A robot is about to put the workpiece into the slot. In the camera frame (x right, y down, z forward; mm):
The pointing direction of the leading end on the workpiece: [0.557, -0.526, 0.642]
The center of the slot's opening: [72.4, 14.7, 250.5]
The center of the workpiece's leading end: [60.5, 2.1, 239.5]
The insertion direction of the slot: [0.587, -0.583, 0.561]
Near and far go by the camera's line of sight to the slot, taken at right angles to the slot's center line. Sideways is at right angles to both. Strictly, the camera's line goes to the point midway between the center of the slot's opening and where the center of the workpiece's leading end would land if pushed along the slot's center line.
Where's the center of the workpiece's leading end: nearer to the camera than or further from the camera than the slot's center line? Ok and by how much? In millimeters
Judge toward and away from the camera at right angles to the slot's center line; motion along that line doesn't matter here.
Nearer, 14 mm

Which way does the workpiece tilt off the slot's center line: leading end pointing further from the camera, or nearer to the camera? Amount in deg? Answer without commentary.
Further, 6°

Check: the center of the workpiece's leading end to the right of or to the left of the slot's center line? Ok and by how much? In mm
Left, 14 mm

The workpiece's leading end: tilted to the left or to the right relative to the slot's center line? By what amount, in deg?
Left, 1°
